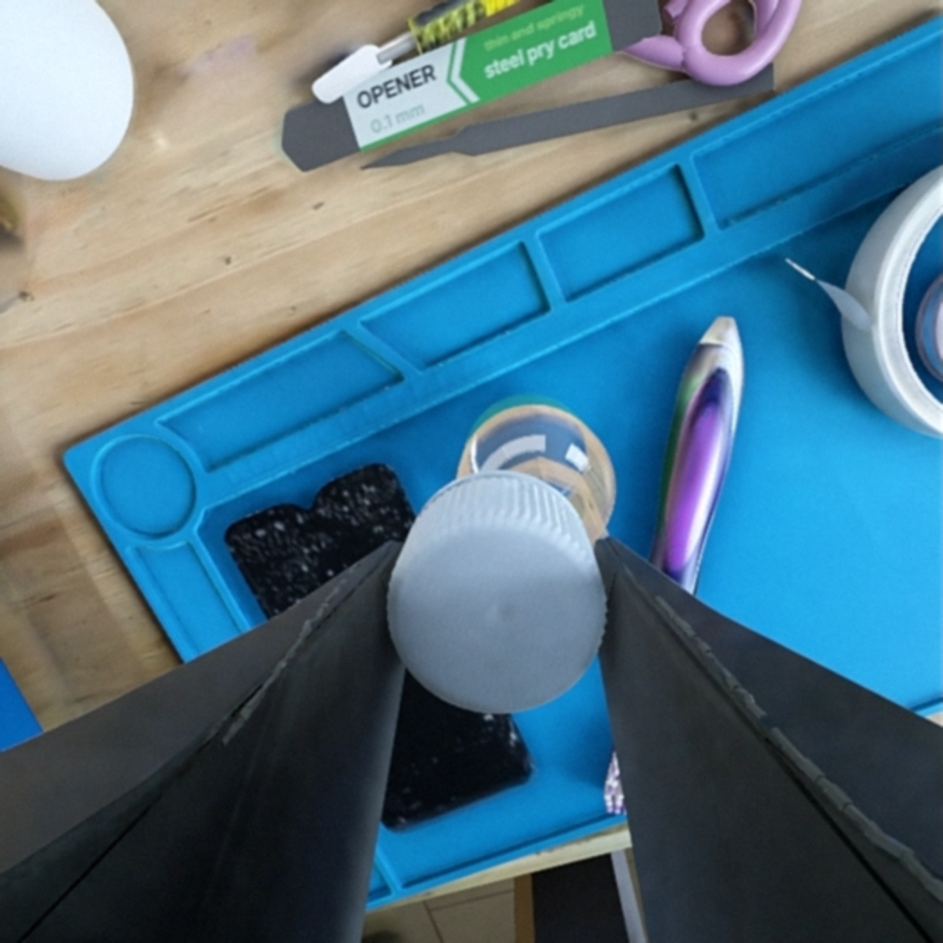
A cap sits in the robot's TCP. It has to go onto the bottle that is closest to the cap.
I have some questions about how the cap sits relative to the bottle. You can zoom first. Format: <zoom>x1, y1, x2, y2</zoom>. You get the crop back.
<zoom>300, 300, 700, 700</zoom>
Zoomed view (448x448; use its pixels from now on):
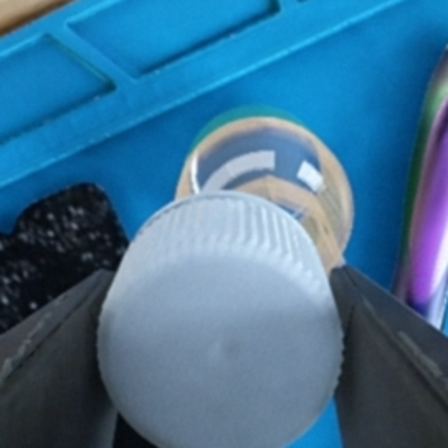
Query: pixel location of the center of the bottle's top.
[274, 263]
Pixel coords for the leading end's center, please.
[221, 287]
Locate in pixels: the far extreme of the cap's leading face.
[233, 378]
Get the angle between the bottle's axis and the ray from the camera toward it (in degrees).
18.9
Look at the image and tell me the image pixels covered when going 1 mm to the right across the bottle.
5.3
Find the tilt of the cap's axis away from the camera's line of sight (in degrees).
22.0
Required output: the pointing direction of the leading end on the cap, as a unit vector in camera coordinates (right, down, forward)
[0.06, -0.24, 0.97]
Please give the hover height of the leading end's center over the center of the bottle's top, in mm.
23
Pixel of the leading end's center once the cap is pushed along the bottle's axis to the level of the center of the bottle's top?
[222, 245]
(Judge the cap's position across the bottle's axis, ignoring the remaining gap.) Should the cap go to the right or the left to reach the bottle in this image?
The right
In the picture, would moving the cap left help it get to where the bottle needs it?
No
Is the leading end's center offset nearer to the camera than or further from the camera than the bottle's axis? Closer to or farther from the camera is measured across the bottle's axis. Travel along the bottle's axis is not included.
nearer
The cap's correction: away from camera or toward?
Away from the camera.
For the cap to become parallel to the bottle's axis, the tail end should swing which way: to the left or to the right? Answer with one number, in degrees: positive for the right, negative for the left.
1.1
